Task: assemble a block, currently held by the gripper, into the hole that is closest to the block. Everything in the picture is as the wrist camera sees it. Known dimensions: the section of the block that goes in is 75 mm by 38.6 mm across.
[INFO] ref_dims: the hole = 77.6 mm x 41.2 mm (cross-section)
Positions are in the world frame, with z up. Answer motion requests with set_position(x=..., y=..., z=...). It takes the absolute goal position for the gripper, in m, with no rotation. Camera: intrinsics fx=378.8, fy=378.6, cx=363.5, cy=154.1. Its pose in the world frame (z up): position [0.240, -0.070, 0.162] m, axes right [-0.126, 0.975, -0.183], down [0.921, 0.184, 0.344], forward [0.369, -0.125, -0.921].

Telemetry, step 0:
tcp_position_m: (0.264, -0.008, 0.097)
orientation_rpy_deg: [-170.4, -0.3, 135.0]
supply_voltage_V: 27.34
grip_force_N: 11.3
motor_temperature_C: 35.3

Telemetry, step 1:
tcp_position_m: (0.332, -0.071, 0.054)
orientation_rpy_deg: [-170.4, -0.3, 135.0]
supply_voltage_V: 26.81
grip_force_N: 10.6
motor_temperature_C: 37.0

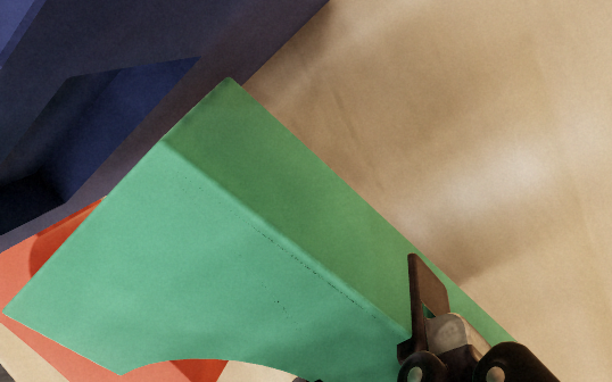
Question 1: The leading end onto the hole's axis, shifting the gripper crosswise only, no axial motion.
set_position(x=0.335, y=-0.074, z=0.055)
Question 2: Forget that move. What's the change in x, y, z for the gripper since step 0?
(0.068, -0.063, -0.043)
